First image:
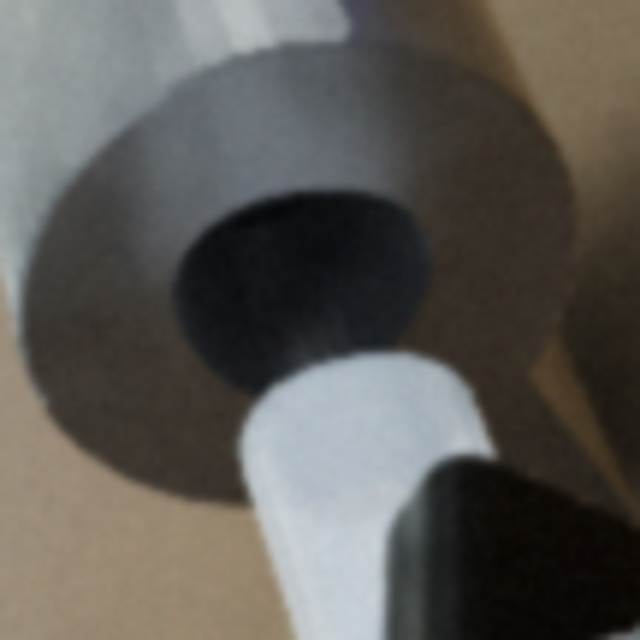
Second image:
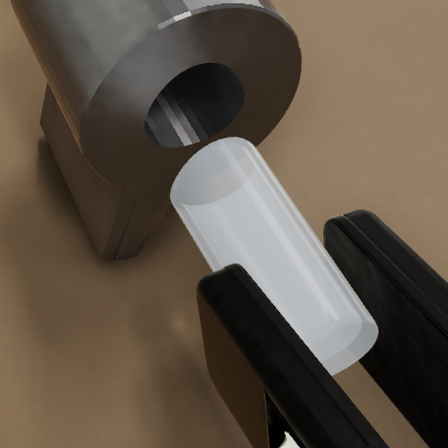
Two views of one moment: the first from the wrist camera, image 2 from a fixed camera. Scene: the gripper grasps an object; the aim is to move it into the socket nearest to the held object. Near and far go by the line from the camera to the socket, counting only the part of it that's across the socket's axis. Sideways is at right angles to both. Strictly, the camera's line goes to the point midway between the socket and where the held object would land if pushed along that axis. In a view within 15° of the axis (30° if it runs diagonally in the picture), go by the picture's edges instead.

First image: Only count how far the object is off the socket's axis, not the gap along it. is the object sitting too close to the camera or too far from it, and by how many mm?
too far from the camera, 3.1 mm

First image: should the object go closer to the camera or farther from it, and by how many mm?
closer to the camera, 3.1 mm
